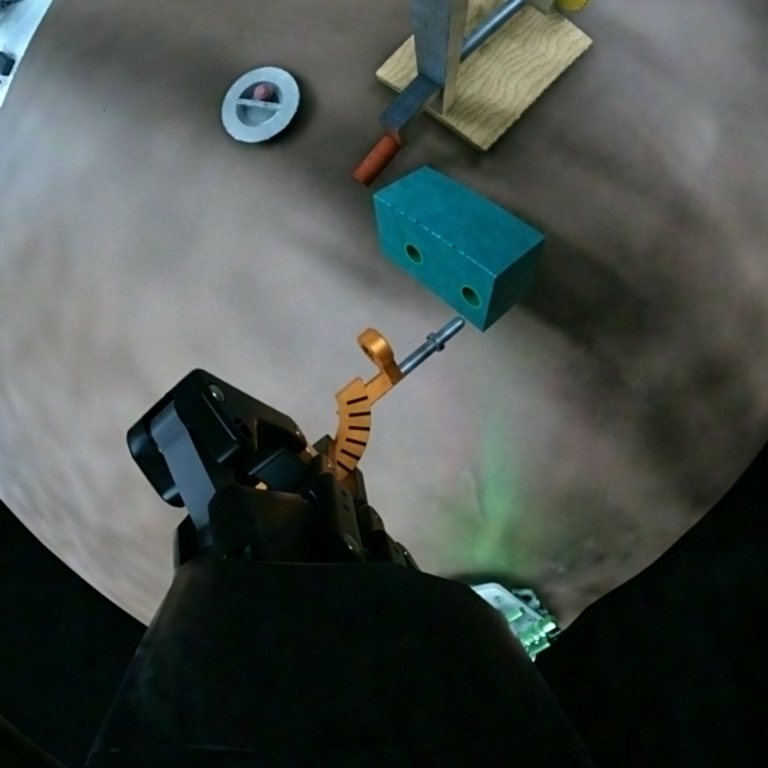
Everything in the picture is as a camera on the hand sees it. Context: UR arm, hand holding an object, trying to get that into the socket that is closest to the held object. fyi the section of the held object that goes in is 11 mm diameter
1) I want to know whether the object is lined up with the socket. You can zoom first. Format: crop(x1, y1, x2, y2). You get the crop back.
crop(400, 250, 520, 370)
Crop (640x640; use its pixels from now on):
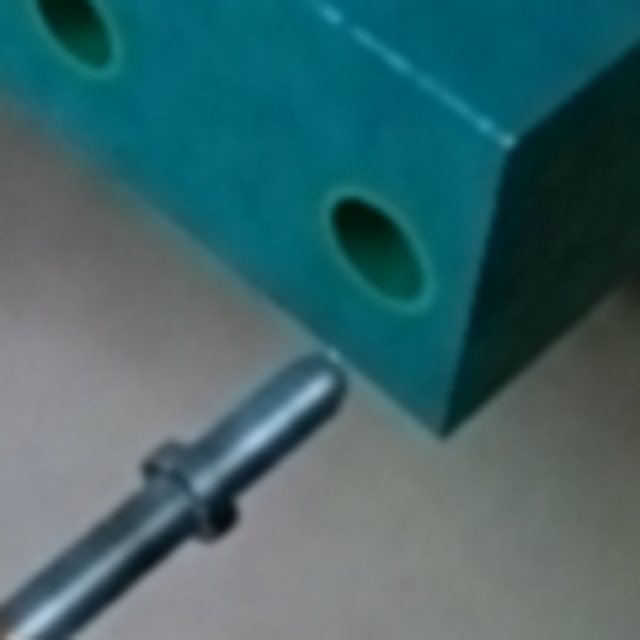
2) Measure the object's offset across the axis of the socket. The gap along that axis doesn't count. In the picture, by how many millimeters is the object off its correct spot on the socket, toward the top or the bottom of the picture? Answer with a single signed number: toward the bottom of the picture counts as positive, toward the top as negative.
+7 mm
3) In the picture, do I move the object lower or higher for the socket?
Move it higher in the picture.
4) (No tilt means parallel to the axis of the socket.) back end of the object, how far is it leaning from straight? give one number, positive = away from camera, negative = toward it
+3°
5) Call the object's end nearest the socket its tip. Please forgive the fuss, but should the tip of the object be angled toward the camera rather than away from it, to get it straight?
No
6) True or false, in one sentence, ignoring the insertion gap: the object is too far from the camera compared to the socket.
False, it is not too far from the camera.
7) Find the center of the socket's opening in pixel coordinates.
(377, 249)
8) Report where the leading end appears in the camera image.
(333, 371)
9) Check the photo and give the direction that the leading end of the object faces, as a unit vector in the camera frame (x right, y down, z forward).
[0.76, -0.64, 0.15]
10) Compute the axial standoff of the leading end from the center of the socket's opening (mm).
15 mm
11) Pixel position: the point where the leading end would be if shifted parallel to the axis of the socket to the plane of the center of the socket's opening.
(428, 292)
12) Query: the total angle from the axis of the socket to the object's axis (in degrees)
4°
